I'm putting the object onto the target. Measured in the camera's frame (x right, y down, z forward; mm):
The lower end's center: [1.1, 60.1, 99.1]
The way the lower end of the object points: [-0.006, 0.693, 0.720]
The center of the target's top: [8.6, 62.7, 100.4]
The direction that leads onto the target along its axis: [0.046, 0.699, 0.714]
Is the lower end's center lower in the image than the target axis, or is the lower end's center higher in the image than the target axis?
Higher
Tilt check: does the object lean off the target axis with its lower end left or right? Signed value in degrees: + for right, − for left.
-3
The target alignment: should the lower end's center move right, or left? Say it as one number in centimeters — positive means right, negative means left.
0.73
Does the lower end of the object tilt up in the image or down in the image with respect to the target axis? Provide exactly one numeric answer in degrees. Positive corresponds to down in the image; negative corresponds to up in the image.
0
